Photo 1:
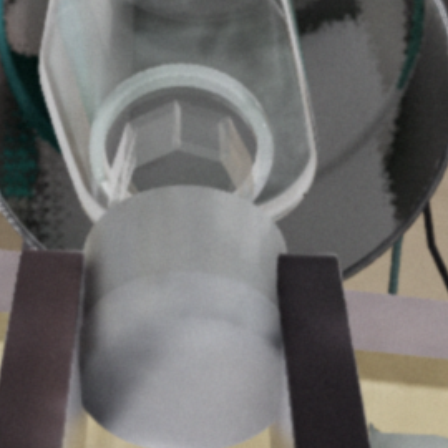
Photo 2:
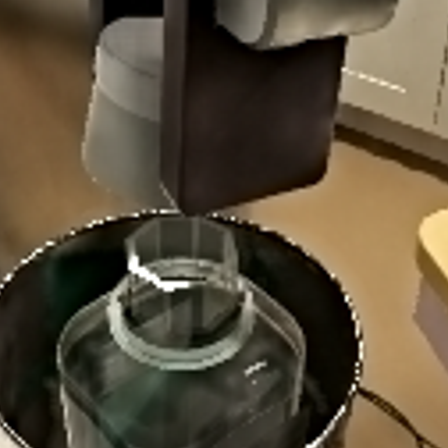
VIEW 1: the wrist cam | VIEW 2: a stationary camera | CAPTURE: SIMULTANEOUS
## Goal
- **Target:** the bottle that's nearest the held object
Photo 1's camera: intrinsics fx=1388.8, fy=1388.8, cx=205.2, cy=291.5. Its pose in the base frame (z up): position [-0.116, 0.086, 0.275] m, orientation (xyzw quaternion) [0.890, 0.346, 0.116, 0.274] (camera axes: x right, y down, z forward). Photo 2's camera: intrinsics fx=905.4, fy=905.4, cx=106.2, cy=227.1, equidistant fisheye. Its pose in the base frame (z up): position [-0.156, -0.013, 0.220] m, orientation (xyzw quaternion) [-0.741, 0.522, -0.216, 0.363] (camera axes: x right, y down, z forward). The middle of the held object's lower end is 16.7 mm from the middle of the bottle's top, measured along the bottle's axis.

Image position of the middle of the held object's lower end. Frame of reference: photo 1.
[185, 258]

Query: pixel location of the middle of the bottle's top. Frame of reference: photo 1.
[181, 204]

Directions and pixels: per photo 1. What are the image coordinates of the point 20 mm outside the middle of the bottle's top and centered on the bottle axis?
[181, 295]

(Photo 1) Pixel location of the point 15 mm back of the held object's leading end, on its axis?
[184, 359]

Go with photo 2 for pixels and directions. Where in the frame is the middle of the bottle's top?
[181, 249]

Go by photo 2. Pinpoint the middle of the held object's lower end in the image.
[161, 165]

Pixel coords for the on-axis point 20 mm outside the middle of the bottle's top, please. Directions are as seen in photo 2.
[180, 143]

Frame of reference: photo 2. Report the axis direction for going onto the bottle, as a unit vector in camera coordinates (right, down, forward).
[0.06, 0.76, 0.64]

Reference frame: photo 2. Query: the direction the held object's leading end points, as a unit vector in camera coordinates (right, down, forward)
[-0.14, 0.80, 0.58]

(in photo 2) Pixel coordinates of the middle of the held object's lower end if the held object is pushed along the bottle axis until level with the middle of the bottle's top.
[163, 252]

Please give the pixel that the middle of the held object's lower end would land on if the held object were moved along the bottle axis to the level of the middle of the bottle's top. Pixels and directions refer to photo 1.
[184, 184]

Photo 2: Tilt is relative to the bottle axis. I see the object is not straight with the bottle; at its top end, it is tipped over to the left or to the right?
It is tipped to the right.

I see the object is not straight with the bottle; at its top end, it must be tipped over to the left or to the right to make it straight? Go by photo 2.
It must be tipped to the left.

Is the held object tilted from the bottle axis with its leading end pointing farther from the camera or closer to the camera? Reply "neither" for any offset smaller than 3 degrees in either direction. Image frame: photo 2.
closer

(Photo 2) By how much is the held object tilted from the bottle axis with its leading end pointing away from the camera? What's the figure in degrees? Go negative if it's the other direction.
-5

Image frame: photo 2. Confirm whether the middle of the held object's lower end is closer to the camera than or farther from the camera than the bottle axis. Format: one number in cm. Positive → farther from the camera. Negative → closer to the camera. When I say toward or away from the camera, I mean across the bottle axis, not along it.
-0.08
